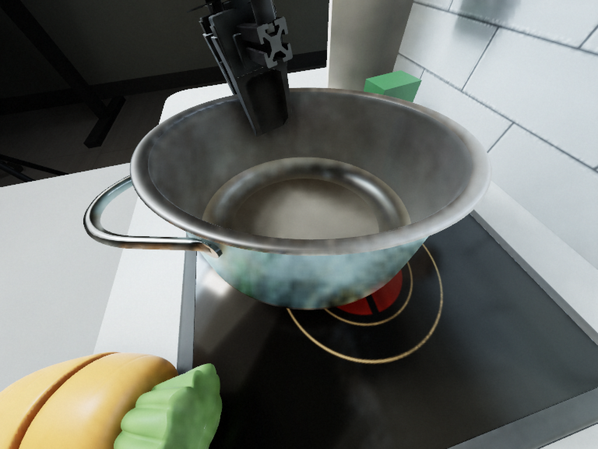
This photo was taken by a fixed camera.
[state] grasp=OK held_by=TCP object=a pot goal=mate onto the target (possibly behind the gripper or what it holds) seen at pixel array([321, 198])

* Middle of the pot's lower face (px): [304, 219]
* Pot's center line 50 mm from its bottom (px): [306, 132]
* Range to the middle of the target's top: 14.8 cm
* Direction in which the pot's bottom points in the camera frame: [0.01, 0.69, 0.73]
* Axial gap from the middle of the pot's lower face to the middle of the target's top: 16 mm
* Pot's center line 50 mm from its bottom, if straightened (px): [301, 143]
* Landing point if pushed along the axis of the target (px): [305, 233]

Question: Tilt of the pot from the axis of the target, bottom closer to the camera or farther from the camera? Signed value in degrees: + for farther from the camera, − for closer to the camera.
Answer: -9

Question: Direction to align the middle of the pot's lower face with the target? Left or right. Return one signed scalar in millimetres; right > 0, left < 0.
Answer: 11

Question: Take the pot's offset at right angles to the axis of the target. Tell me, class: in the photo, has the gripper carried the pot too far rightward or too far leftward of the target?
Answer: It has carried it too far leftward.

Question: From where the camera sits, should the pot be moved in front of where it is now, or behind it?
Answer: behind

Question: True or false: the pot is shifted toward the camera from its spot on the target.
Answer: True
